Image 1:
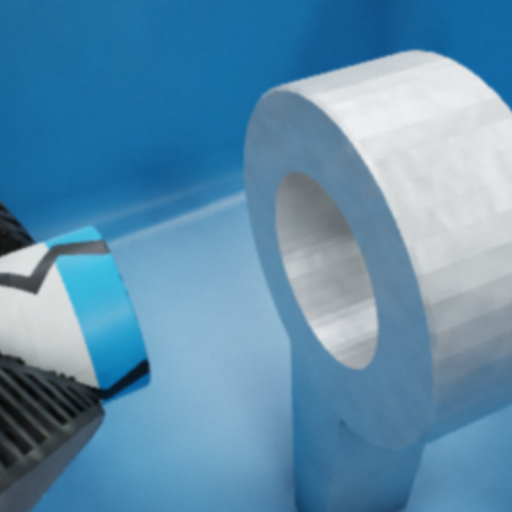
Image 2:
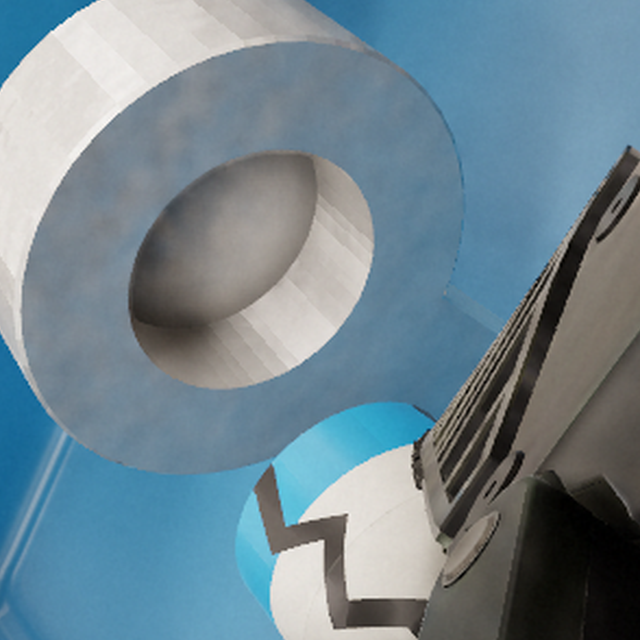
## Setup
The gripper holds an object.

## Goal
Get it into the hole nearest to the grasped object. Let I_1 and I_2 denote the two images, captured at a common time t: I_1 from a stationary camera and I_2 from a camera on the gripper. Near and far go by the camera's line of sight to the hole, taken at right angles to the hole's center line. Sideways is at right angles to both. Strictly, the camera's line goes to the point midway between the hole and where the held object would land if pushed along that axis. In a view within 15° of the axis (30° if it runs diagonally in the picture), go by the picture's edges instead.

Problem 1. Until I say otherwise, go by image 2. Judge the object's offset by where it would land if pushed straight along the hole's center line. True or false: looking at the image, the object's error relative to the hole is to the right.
False

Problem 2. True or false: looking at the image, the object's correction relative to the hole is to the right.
True

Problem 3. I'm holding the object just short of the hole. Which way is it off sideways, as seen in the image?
Left.

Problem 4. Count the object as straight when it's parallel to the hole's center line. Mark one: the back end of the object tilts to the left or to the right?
right

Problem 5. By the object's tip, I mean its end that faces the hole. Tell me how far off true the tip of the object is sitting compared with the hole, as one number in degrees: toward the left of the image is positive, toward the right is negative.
2°

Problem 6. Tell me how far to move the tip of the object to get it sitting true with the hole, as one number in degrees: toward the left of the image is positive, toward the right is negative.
-2°

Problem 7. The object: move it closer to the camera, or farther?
Closer

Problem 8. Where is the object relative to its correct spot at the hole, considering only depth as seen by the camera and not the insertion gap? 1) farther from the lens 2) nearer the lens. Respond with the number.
1

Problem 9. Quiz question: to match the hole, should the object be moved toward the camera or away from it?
Toward it
